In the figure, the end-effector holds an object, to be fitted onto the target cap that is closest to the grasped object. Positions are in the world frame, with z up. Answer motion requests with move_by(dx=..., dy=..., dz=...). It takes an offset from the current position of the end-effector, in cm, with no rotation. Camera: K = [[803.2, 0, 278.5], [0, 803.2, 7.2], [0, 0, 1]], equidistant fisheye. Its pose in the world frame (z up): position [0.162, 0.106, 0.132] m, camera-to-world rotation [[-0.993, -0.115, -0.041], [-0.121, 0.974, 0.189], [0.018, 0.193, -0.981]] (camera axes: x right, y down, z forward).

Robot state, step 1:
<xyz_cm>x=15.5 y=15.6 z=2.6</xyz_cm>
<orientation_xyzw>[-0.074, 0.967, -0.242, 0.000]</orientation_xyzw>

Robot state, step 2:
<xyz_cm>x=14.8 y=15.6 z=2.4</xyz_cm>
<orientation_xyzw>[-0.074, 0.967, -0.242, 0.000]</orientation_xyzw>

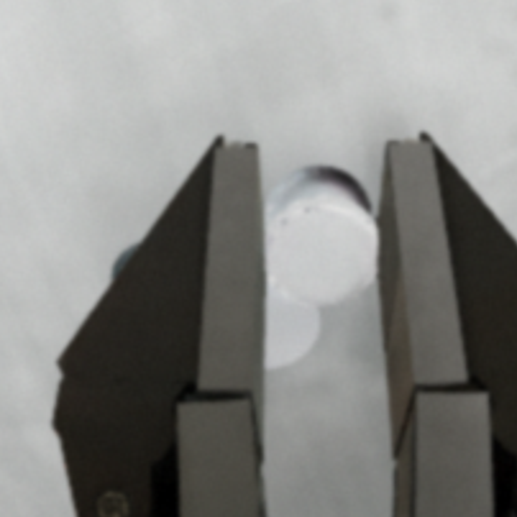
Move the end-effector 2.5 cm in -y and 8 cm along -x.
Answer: move_by(dx=-8.0, dy=-2.5, dz=0.0)
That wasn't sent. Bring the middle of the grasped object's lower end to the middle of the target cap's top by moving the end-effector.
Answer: move_by(dx=-0.1, dy=0.2, dz=-1.5)
